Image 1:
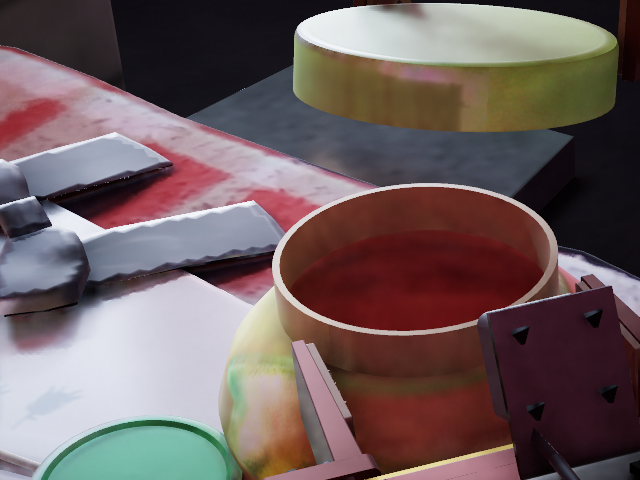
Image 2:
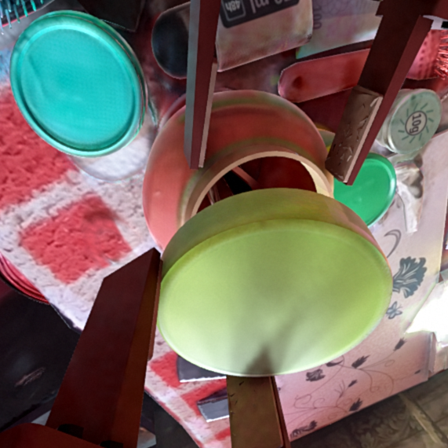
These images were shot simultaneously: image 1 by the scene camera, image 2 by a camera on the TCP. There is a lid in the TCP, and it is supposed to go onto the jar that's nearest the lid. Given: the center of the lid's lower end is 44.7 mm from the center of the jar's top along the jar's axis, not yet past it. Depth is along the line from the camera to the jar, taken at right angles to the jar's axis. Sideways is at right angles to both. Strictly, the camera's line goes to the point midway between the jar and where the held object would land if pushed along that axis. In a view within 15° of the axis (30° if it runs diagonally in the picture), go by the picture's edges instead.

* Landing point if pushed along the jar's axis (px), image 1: [461, 236]
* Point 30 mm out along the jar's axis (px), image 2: [286, 261]
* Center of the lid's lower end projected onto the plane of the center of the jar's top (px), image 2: [235, 236]
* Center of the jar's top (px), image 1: [413, 253]
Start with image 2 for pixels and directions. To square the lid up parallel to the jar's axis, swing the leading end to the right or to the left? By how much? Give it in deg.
14.5 degrees left
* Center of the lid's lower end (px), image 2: [265, 286]
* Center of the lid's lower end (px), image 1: [453, 91]
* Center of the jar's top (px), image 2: [264, 232]
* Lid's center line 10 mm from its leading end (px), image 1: [454, 54]
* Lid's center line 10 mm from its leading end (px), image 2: [269, 305]
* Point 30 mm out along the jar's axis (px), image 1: [406, 157]
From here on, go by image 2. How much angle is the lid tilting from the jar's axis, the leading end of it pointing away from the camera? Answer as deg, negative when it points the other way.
-1.5
